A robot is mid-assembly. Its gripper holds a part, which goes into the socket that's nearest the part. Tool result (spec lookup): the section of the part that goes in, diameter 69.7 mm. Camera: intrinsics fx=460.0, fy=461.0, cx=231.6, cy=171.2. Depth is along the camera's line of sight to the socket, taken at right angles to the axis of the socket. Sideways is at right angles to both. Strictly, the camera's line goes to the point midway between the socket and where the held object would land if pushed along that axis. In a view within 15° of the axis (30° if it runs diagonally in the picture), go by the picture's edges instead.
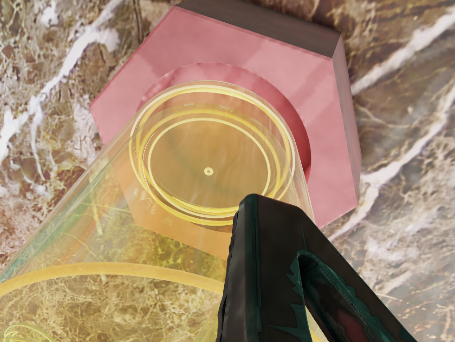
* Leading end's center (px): [212, 154]
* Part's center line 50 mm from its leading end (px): [188, 256]
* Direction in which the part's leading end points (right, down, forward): [0.10, -0.60, 0.80]

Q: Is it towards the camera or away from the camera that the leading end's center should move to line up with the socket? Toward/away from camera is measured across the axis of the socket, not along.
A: Away

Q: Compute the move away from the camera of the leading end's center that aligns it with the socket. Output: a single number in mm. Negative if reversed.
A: +6.2
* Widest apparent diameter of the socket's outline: 187 px
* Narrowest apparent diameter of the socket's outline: 160 px

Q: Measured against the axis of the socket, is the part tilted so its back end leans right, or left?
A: Right

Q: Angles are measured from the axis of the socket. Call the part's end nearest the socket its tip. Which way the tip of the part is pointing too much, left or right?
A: It points too much to the left.
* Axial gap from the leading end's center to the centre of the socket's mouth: 12.2 mm

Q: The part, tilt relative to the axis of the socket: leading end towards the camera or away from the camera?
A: Towards

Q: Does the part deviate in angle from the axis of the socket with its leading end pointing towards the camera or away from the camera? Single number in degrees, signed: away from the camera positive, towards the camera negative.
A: -2
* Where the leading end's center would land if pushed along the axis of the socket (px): [222, 141]
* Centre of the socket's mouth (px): [217, 155]
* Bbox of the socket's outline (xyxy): [132, 62, 310, 232]
